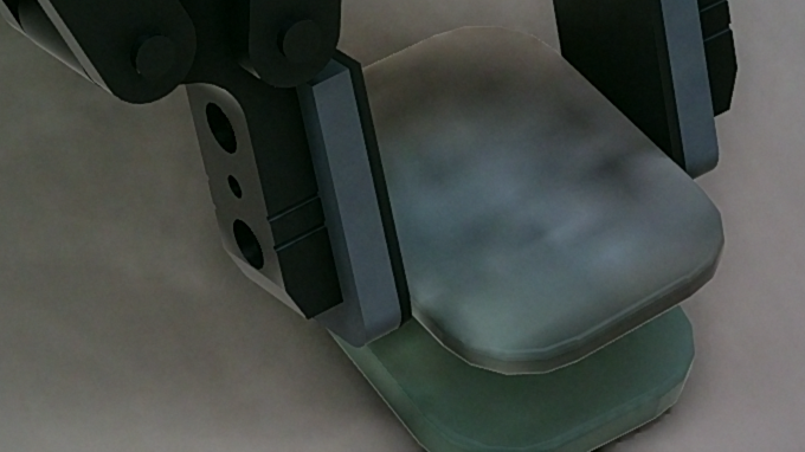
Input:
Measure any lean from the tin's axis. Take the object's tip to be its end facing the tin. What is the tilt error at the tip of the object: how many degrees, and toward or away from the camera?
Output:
2° toward the camera
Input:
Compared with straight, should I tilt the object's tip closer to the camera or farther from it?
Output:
Farther from the camera.
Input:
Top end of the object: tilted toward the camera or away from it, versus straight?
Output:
Away
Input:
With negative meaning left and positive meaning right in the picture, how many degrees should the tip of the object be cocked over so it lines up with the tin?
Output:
-10°
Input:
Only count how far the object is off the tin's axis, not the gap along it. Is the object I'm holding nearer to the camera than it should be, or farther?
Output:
It's nearer than it should be.
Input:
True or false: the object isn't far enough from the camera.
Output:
True
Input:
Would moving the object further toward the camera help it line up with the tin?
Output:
No
